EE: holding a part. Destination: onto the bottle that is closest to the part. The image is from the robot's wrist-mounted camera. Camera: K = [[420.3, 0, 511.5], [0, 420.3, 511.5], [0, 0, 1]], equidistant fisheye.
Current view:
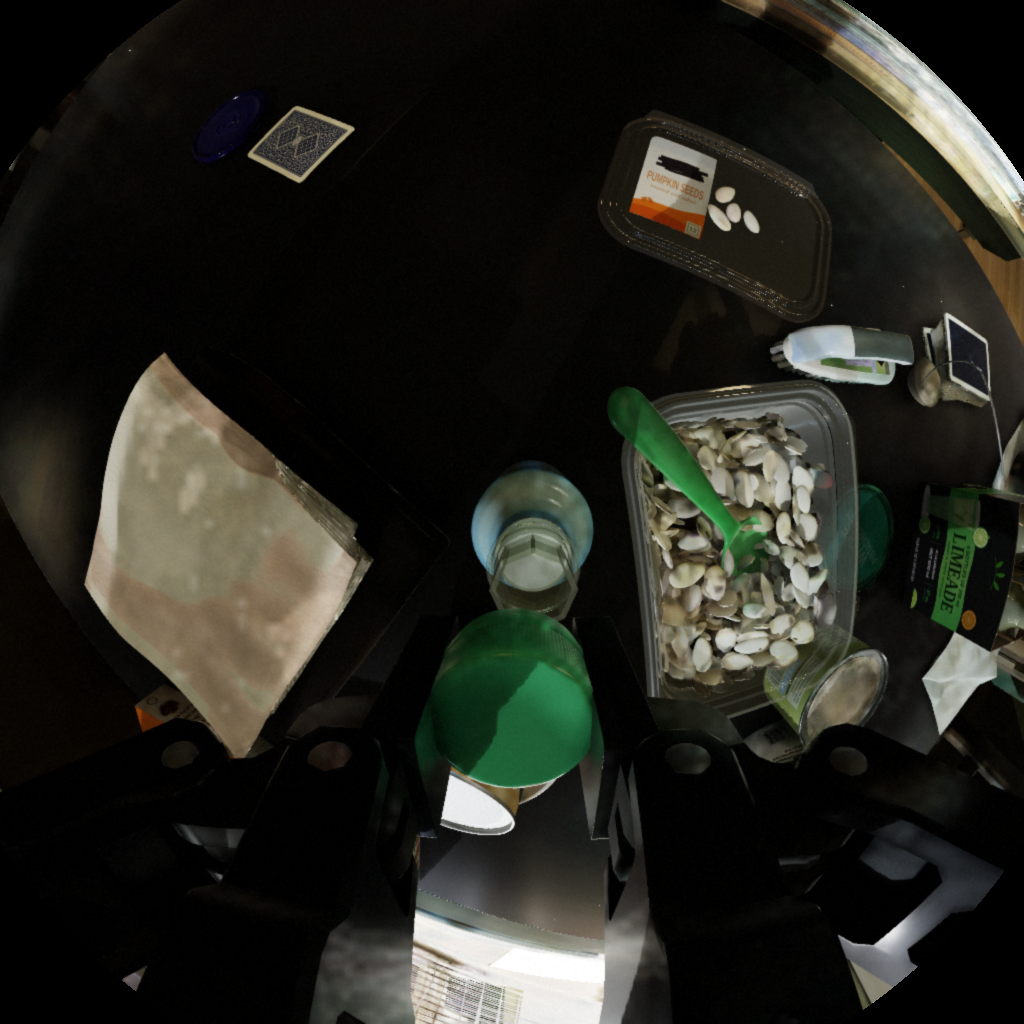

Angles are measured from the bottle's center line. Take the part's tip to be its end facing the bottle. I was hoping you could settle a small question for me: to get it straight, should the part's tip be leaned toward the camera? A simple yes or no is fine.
Yes
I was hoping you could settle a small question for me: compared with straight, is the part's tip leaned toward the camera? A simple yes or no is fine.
No
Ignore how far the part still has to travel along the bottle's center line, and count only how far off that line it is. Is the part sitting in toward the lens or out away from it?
out
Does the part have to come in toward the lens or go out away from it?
in
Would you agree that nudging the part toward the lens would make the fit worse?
No
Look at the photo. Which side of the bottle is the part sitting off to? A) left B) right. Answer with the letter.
A
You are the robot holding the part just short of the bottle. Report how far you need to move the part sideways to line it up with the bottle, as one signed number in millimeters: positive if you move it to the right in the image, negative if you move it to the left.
+3.3 mm
